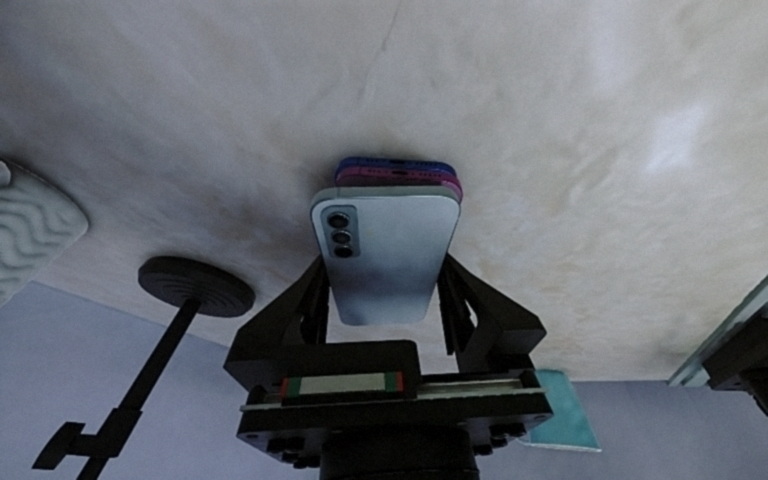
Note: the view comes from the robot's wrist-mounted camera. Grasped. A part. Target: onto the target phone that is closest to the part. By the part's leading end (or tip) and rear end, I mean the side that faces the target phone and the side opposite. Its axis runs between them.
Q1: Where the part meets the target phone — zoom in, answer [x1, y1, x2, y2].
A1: [210, 60, 520, 370]
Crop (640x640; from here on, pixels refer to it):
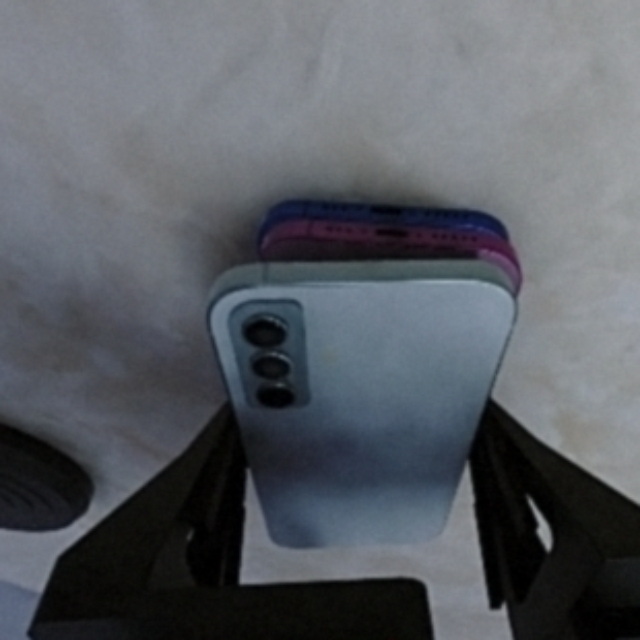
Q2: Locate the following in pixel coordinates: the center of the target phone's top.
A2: (377, 410)
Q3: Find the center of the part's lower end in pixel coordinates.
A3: (358, 439)
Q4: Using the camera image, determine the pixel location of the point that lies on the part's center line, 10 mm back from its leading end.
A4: (359, 465)
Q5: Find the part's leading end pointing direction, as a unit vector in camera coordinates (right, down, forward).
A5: [-0.05, -0.77, 0.64]
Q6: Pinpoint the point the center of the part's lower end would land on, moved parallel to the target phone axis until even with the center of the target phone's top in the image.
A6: (362, 396)
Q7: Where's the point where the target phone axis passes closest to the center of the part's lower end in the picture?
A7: (373, 452)
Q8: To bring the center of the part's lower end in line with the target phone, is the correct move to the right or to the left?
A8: Right
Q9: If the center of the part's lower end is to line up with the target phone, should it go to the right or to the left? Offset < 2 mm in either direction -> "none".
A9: Right
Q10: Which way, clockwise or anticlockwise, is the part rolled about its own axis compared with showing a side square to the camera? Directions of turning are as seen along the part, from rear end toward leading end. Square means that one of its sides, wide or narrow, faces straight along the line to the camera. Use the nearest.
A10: Clockwise
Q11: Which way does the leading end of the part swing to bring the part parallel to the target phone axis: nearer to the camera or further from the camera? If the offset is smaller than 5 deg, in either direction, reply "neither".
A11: neither
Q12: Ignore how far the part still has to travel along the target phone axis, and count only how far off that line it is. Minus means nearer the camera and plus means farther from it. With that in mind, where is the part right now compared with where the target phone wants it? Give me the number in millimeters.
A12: -7.8 mm
